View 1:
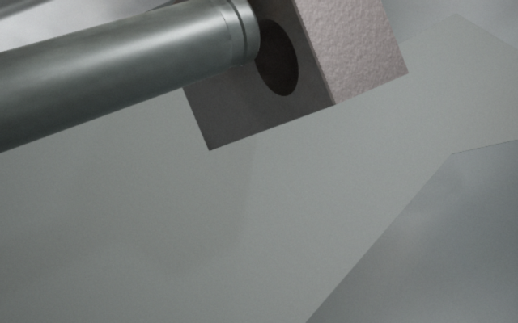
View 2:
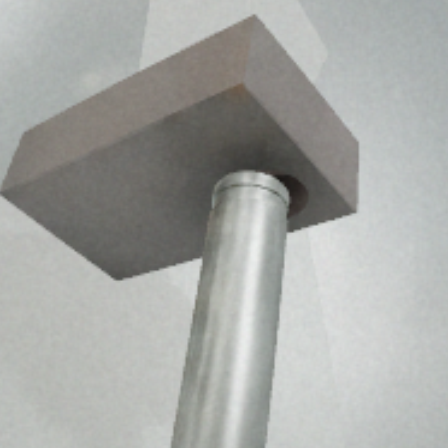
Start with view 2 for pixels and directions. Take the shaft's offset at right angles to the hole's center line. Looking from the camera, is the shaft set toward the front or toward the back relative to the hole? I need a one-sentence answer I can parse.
It is set toward the front.
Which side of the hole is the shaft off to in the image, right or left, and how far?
Left, 4.5 mm
